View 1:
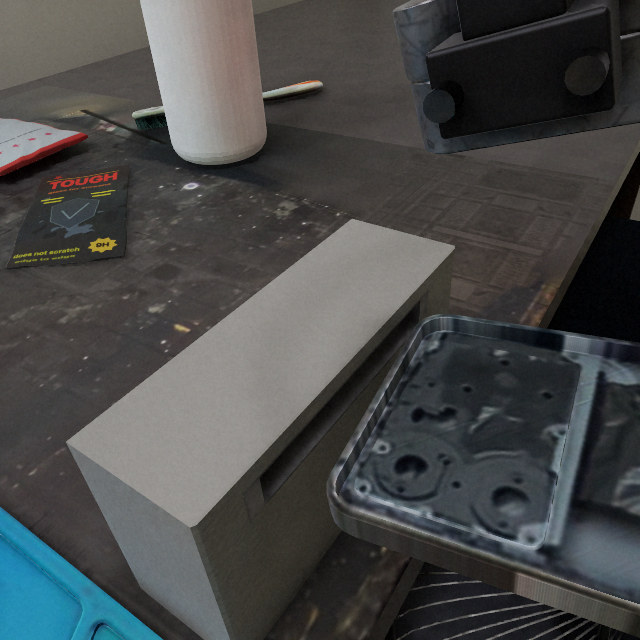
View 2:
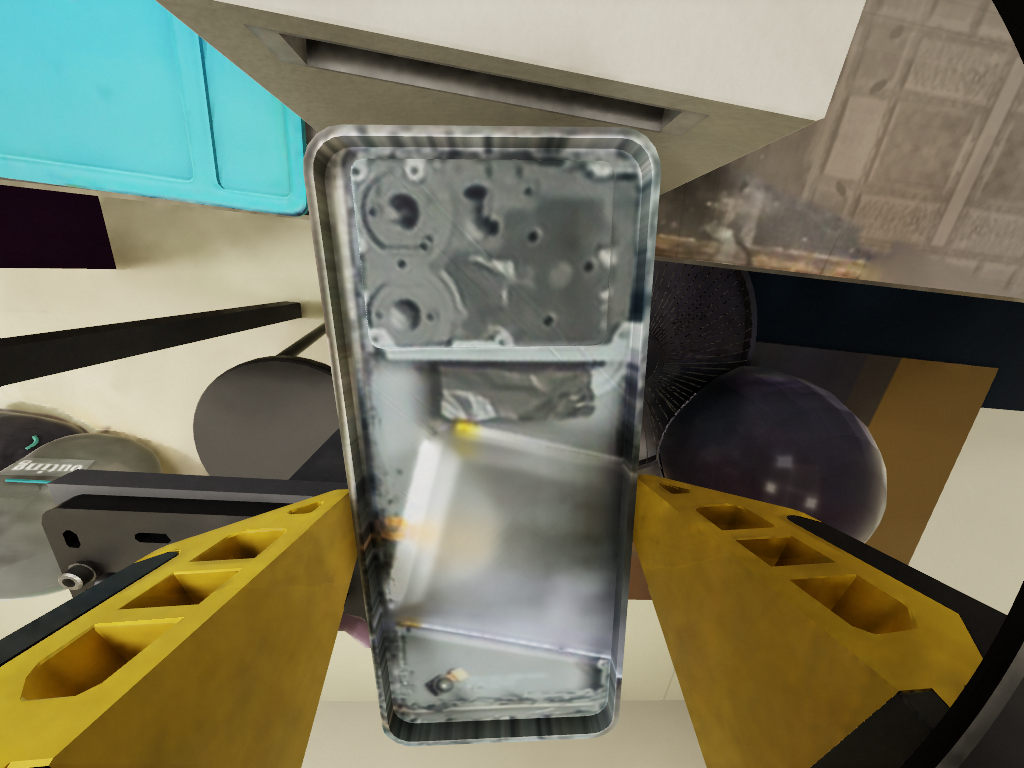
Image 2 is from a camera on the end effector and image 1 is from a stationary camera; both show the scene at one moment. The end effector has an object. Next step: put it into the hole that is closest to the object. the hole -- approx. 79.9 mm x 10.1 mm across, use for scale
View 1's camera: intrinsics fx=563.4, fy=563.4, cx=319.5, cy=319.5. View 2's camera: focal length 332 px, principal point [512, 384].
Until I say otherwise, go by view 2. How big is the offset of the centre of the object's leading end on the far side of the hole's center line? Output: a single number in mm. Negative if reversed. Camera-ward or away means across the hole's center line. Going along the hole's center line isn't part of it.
0
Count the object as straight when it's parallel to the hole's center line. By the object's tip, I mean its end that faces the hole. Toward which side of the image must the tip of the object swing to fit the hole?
Right
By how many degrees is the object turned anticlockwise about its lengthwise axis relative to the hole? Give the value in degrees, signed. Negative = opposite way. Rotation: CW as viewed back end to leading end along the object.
0
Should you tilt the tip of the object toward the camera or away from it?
toward
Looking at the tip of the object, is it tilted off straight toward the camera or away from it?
Away
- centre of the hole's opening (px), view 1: [353, 387]
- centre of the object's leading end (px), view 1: [379, 399]
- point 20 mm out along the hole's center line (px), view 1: [418, 415]
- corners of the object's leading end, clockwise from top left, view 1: [420, 317], [421, 335], [325, 507], [320, 488]
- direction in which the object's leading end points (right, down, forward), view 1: [-0.88, -0.16, 0.45]
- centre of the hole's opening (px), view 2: [491, 88]
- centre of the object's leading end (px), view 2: [486, 133]
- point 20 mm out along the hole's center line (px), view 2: [481, 193]
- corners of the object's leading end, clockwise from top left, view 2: [318, 123], [645, 127], [632, 143], [334, 139]
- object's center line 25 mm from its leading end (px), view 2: [489, 255]
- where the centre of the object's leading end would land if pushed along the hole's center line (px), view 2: [490, 87]
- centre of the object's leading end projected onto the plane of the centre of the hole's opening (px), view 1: [353, 387]
